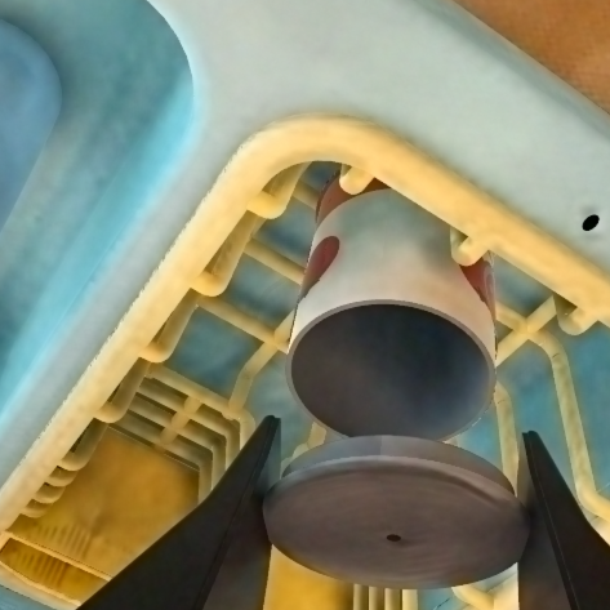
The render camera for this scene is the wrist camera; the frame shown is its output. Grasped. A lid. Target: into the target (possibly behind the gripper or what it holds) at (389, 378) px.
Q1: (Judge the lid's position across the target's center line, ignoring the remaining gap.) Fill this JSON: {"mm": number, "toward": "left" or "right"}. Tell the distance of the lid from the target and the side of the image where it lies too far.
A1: {"mm": 3, "toward": "right"}
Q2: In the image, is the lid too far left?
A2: No
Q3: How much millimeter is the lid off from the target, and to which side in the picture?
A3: 3 mm to the right
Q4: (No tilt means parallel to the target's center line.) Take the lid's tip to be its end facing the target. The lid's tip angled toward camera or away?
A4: toward
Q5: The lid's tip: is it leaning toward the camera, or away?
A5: toward
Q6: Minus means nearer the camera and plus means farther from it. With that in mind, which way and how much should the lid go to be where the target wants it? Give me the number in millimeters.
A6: +7 mm
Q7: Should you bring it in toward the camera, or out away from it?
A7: Out away from it
